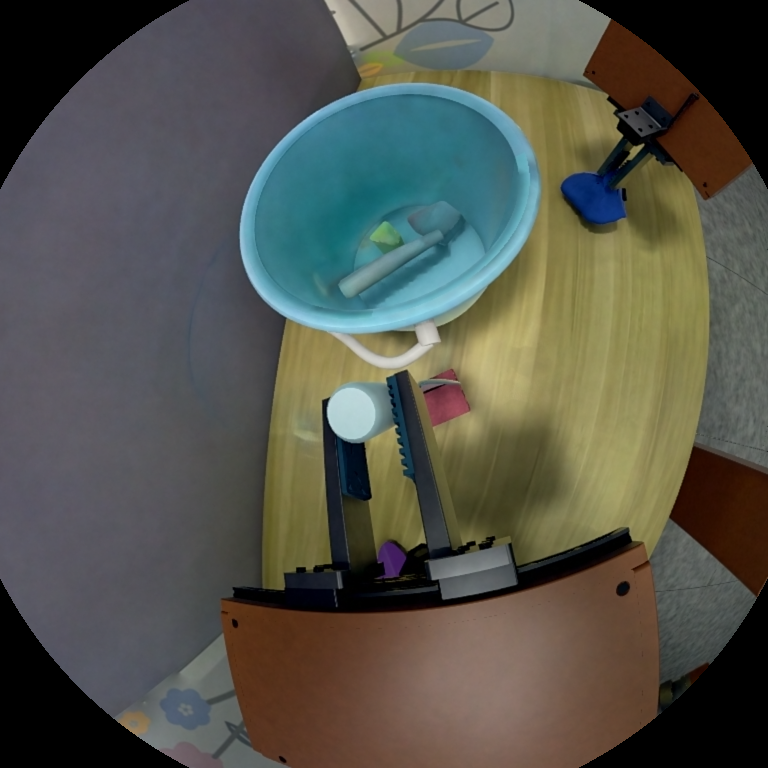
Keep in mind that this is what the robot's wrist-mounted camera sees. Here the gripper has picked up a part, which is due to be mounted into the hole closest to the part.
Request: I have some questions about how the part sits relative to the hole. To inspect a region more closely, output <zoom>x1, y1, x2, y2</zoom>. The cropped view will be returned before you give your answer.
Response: <zoom>380, 330, 480, 430</zoom>
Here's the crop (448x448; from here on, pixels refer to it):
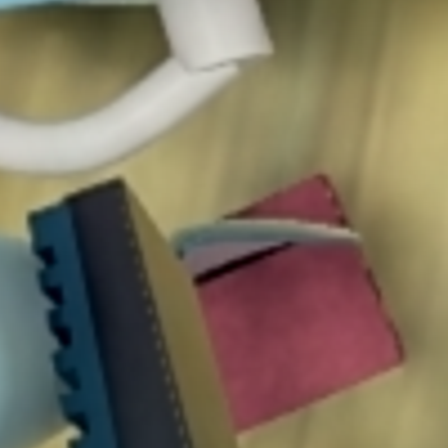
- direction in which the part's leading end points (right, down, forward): [0.28, 0.00, 0.96]
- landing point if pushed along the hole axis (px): (213, 264)
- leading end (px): (207, 266)
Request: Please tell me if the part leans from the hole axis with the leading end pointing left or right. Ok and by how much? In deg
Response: 0 degrees
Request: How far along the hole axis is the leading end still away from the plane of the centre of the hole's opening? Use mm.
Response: Can't tell exactly from nearly end-on: about 0 to 18 mm. A look from the side would settle it.
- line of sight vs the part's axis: 8 degrees
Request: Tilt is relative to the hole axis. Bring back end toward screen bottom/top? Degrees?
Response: Toward screen bottom, 2°
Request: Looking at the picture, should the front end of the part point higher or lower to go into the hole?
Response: higher
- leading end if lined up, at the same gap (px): (200, 269)
